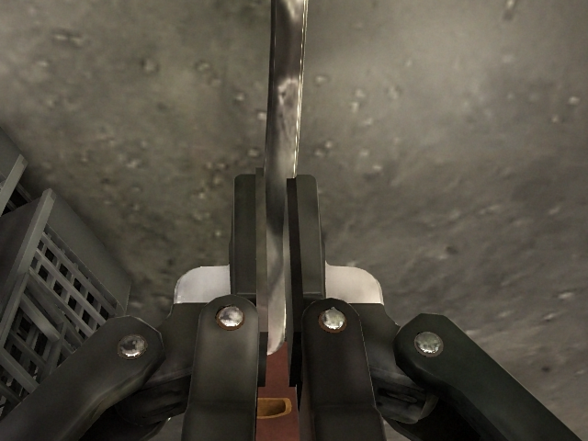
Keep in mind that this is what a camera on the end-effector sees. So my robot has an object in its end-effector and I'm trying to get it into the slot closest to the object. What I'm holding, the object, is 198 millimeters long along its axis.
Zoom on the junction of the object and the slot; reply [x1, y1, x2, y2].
[150, 221, 370, 441]
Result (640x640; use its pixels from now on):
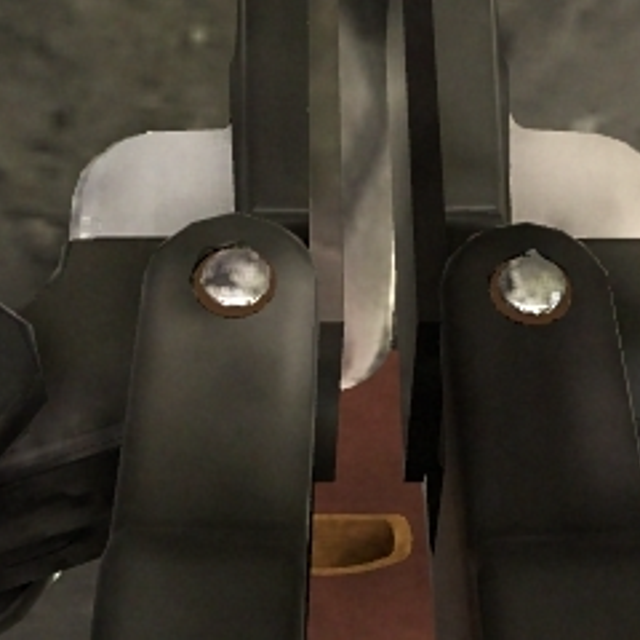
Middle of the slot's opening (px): [324, 544]
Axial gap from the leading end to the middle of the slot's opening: 29.7 mm
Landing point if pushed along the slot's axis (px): [325, 555]
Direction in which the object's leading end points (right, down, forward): [-0.06, 0.67, 0.74]
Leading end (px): [335, 382]
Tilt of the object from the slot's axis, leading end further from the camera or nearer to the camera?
Further
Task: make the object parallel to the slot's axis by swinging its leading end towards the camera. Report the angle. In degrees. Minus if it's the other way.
12
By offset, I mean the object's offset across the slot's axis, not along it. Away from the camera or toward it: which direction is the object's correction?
Away from the camera.
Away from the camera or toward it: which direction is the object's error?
Toward the camera.
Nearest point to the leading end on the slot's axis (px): [333, 372]
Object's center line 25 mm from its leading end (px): [343, 254]
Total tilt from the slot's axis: 12 deg
